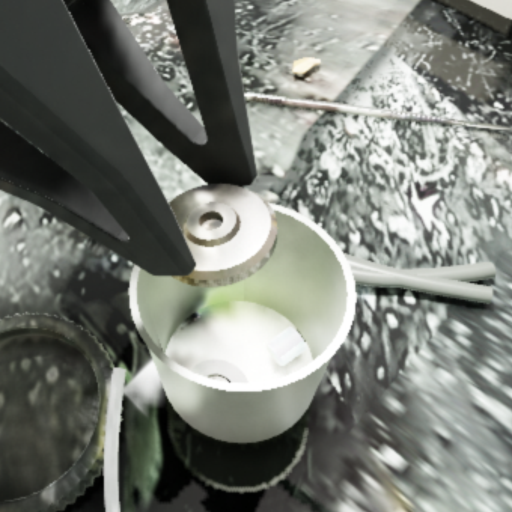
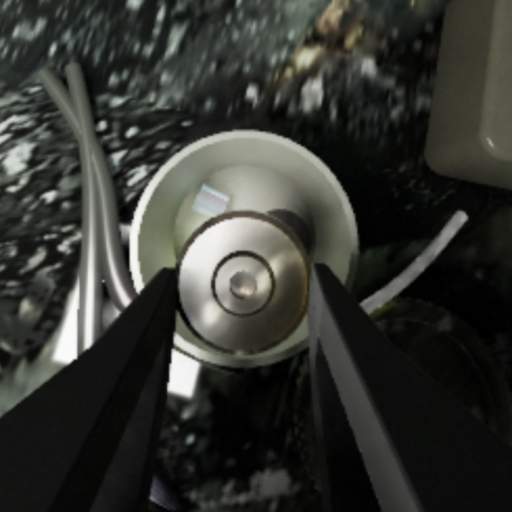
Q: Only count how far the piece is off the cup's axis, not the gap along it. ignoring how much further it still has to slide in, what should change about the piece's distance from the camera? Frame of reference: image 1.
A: make it closer
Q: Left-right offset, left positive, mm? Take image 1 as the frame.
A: 6.0 mm
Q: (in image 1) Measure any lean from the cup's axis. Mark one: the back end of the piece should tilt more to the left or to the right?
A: right
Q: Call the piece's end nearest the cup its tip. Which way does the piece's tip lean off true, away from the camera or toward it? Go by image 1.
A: Toward
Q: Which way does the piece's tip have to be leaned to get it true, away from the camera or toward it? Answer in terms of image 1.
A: Away
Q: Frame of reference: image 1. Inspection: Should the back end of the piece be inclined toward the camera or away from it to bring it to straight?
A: The back end should be inclined 3° toward the camera.
